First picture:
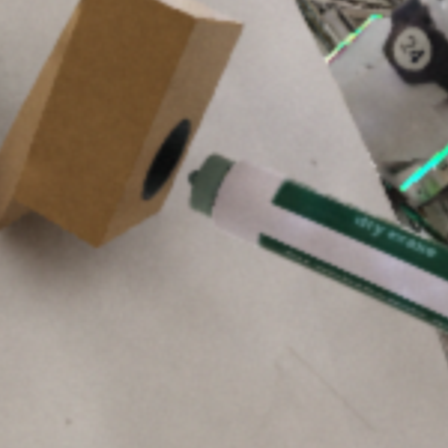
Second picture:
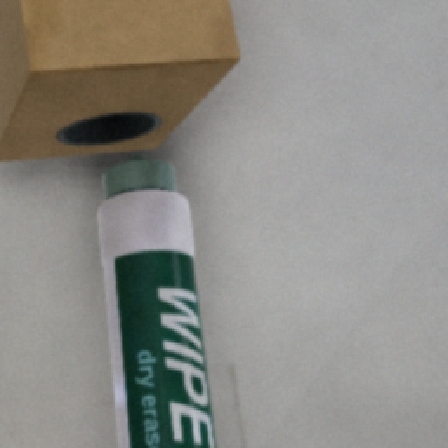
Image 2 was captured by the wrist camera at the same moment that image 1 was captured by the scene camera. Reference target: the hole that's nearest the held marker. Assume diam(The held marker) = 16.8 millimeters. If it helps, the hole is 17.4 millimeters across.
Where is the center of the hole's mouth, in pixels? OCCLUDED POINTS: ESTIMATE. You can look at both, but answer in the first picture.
[166, 160]
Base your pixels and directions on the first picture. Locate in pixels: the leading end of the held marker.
[189, 175]
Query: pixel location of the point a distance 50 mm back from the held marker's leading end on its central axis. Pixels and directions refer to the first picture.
[399, 266]
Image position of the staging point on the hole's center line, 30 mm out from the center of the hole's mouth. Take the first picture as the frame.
[288, 228]
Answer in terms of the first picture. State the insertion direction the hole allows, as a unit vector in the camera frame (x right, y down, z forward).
[-0.83, -0.49, 0.26]
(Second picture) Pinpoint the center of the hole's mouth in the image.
[109, 129]
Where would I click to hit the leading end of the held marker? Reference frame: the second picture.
[136, 155]
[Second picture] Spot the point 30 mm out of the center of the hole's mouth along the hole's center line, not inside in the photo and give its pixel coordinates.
[134, 290]
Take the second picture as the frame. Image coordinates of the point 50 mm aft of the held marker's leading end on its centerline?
[164, 428]
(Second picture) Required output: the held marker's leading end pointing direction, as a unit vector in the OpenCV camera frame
[-0.06, -0.91, 0.42]
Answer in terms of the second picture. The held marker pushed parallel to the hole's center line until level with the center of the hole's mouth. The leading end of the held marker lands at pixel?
[132, 131]
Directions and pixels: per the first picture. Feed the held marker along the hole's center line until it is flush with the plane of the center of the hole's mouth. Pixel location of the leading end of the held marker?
[171, 165]
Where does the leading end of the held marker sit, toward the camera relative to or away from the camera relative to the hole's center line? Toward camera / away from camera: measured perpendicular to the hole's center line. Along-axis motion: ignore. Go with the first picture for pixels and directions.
Away
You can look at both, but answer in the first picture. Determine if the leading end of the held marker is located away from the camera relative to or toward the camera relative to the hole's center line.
Away
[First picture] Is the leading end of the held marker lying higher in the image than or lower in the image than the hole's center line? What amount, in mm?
Lower, 0.6 mm
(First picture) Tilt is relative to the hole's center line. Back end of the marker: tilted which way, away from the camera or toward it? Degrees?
Toward the camera, 8°
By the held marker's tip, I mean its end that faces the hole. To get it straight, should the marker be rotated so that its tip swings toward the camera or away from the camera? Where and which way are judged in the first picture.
Toward the camera
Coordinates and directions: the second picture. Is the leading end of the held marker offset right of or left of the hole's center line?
Right
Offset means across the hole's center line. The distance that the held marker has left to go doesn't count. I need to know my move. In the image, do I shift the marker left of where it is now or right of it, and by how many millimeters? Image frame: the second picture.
Left of it, 4.3 mm
